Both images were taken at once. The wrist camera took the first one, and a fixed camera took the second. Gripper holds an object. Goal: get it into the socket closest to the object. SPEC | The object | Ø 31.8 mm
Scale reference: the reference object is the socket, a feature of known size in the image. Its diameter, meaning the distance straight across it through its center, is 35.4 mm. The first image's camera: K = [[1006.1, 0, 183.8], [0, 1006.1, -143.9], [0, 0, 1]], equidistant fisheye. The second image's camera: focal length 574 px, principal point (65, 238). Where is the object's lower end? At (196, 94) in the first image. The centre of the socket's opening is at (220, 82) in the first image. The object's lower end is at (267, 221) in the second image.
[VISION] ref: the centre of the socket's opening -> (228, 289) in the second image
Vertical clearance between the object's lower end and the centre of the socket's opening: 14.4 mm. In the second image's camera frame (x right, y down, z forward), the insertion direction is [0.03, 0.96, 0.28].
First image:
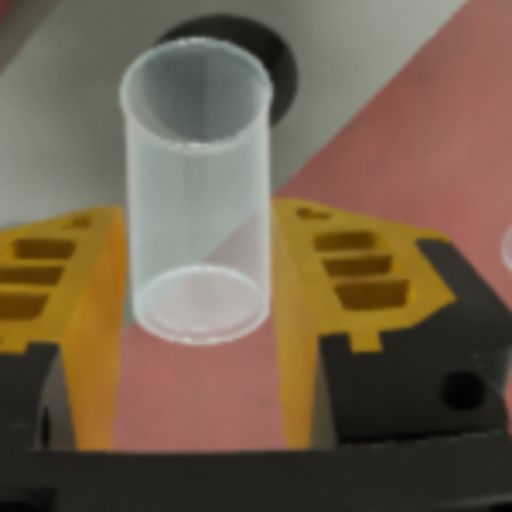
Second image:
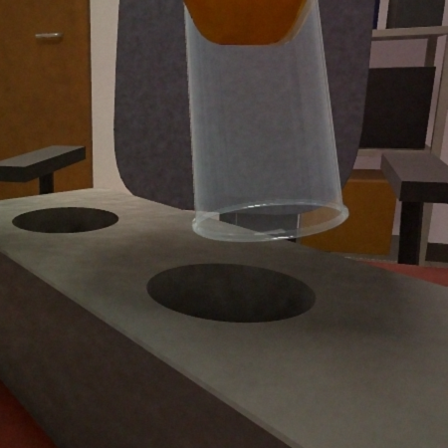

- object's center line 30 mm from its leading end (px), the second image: (254, 79)

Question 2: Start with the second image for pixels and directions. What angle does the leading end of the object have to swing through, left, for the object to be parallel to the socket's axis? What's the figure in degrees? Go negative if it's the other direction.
+8

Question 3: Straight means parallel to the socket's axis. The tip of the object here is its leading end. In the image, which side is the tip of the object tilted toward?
Right
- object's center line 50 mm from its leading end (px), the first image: (201, 284)

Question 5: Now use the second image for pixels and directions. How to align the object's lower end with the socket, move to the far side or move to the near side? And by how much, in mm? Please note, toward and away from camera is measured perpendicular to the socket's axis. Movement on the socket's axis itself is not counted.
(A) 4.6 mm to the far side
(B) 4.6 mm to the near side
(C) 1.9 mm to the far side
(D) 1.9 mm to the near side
B
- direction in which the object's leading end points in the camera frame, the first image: [-0.01, -0.49, 0.87]
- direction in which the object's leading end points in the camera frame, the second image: [0.16, 0.96, 0.23]
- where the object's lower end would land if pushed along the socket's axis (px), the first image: (196, 57)
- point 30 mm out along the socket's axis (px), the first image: (223, 164)
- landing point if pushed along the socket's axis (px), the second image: (262, 284)
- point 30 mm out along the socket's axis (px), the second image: (235, 151)

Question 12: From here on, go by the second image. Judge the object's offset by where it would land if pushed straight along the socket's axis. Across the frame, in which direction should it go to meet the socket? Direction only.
left

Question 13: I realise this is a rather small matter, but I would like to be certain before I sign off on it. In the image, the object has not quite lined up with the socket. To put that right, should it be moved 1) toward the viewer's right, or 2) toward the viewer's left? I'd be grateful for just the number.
2
